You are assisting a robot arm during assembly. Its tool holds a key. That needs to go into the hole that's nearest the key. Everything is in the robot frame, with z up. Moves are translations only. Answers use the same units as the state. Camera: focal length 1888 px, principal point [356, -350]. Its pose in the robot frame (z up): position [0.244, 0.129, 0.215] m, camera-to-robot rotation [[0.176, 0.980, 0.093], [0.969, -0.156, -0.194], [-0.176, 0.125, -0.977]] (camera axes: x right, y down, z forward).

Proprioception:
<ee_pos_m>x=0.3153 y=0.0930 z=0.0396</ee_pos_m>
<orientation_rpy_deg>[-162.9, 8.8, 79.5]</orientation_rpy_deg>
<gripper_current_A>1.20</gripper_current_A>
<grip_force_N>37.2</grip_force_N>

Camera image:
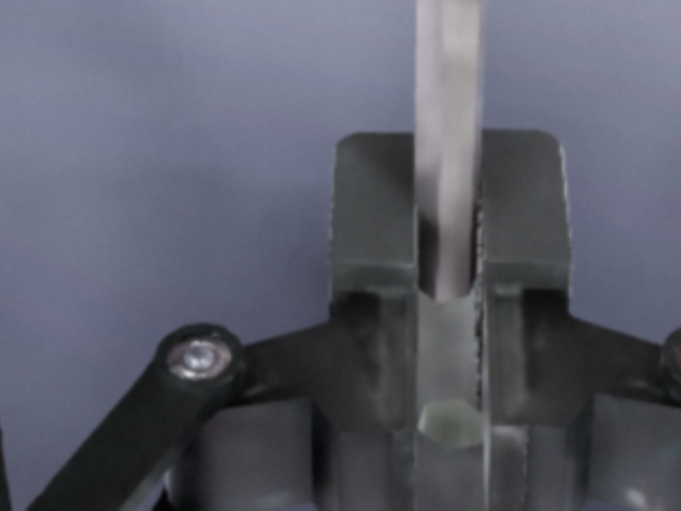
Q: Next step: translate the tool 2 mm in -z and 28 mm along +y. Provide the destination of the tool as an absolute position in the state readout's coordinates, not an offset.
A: x=0.3153 y=0.1210 z=0.0376
